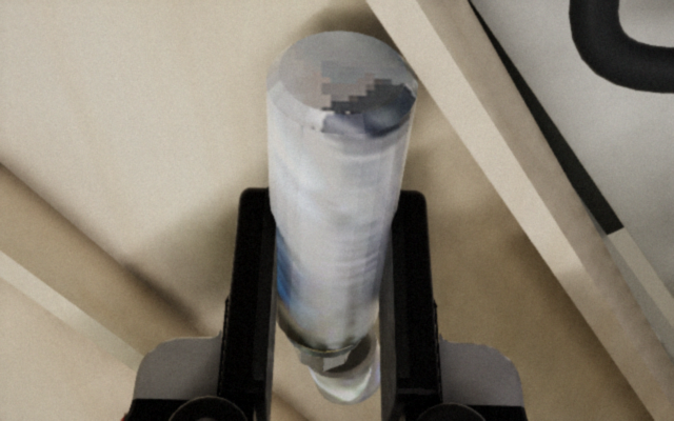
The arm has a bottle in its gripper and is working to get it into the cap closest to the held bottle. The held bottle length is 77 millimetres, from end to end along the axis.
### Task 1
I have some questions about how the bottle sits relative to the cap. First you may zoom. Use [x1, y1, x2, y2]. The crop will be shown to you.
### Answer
[160, 101, 480, 421]
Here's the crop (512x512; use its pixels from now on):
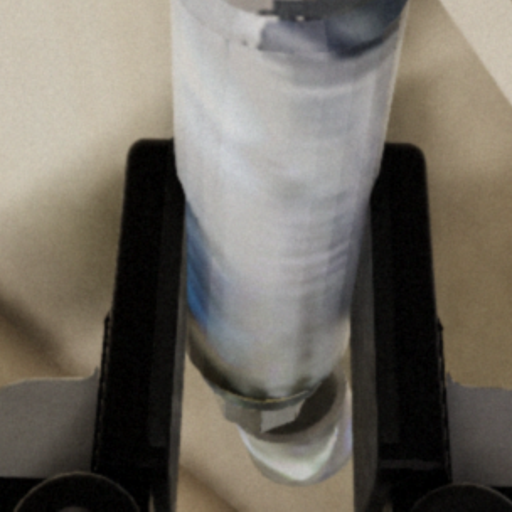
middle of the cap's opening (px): (287, 390)
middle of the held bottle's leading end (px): (259, 388)
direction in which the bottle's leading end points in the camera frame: [-0.05, 0.64, 0.77]
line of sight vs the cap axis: 35 deg
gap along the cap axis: 8.4 mm
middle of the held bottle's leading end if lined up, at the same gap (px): (275, 357)
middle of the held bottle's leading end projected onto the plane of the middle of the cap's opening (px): (272, 420)
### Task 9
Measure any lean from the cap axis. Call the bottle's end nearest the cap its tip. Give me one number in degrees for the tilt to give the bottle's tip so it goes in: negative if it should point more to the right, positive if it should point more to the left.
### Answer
-12°
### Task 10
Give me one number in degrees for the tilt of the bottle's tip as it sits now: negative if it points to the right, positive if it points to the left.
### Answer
+12°
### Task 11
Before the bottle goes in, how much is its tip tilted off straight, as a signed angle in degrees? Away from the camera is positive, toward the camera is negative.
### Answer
+9°
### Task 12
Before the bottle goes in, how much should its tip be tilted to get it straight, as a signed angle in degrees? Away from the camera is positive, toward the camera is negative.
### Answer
-9°
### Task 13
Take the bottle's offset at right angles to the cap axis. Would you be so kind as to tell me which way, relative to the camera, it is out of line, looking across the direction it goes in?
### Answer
Toward the camera
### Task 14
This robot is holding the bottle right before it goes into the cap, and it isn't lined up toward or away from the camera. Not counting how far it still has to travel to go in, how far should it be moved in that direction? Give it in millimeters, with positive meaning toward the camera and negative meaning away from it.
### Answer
-4.1 mm
